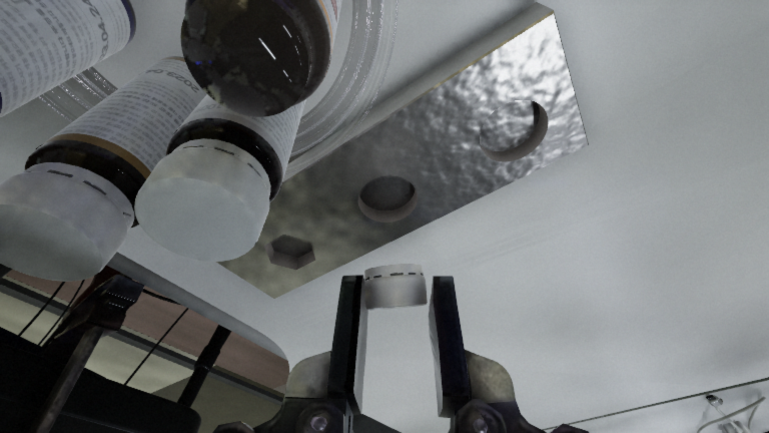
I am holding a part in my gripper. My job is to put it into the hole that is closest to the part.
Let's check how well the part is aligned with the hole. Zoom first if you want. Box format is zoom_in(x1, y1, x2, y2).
zoom_in(300, 140, 490, 330)
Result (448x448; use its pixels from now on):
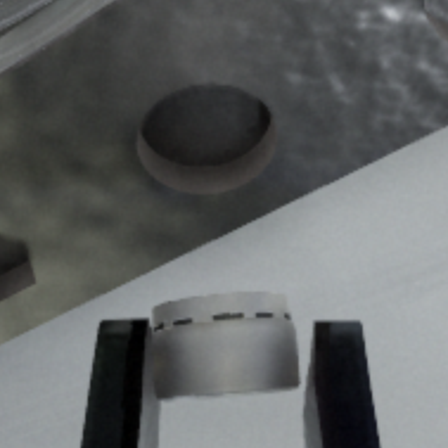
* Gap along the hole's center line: 36 mm
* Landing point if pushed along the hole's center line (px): (204, 151)
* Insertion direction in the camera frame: [-0.06, -0.66, 0.75]
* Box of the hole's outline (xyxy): [137, 84, 277, 193]
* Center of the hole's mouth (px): (207, 142)
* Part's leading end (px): (219, 303)
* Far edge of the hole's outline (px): (212, 193)
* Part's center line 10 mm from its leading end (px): (225, 370)
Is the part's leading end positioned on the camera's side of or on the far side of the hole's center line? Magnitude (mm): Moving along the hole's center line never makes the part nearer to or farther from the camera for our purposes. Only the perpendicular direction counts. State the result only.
Far side, 2 mm
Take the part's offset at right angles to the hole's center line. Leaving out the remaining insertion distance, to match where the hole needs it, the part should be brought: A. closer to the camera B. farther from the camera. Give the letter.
A
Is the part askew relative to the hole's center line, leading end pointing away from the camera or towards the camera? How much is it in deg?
Towards, 32°
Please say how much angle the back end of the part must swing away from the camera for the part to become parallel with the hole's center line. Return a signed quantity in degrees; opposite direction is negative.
-32
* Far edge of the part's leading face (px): (221, 311)
